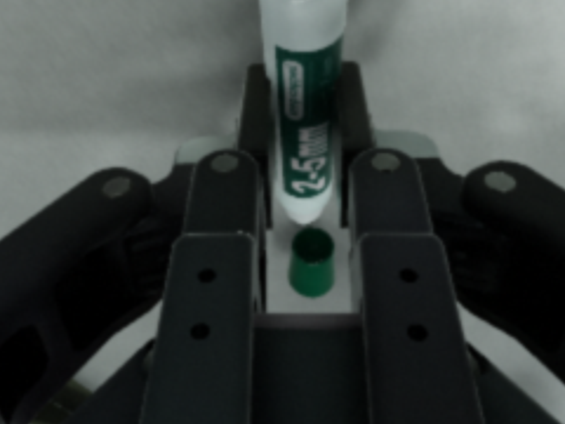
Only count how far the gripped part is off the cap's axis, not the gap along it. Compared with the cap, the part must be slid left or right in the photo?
Right

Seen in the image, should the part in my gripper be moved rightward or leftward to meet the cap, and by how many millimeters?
Rightward, 2.7 mm

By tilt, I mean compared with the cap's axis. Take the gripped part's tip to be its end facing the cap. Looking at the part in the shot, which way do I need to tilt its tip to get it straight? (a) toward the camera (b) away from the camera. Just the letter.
a

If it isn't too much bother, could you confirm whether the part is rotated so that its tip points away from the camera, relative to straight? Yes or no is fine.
Yes

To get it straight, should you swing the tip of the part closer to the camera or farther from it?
closer
